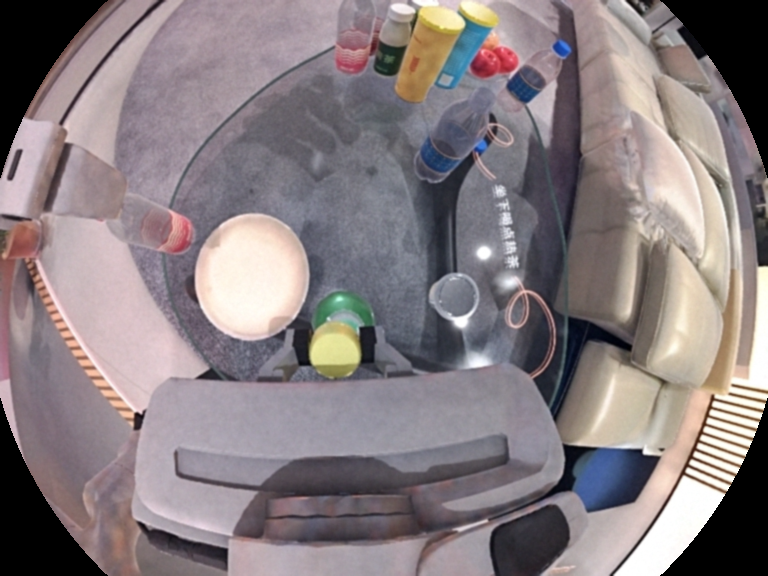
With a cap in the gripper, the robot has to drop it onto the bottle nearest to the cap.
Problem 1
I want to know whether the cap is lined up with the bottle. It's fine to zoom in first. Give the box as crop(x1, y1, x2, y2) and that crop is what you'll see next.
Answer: crop(290, 280, 390, 380)
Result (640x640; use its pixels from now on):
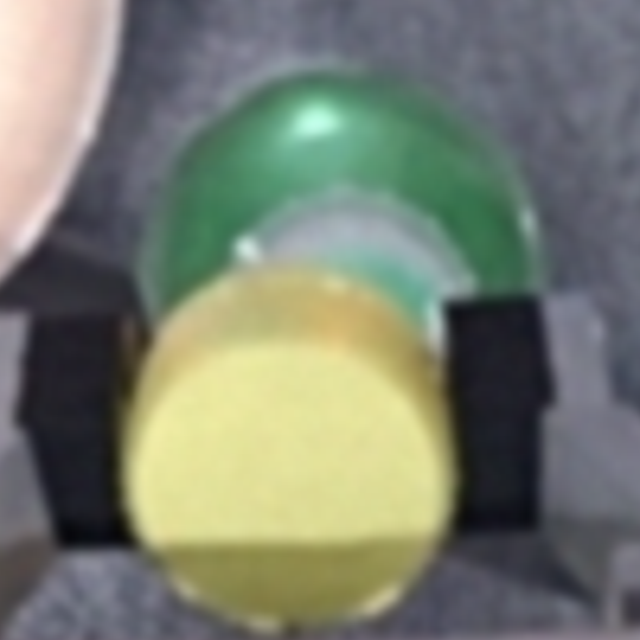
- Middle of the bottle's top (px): [349, 338]
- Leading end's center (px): [293, 415]
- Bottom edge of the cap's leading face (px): [298, 558]
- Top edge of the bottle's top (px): [348, 229]
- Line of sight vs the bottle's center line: 8.7°
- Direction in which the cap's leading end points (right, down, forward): [-0.14, -0.14, 0.98]

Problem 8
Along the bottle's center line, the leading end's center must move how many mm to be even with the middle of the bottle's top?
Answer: Unclear from nearly end-on: roughly 22 to 44 mm. A side view would help.
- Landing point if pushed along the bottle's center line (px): [298, 360]
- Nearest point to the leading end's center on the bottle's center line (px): [354, 389]
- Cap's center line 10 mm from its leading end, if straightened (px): [291, 436]

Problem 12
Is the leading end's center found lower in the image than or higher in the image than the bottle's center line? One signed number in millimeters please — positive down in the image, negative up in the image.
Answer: 3

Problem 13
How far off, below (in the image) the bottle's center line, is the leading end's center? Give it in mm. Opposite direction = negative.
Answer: 3

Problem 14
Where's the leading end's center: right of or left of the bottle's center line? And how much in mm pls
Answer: 6 mm left

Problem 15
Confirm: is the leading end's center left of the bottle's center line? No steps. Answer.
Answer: Yes

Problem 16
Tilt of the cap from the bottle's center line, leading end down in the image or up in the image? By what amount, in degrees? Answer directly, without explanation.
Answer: 8.7° up

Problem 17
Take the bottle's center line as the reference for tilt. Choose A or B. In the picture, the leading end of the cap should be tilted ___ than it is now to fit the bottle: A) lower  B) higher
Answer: A

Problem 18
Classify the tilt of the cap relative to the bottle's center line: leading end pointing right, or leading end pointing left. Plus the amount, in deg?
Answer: 1.0° right
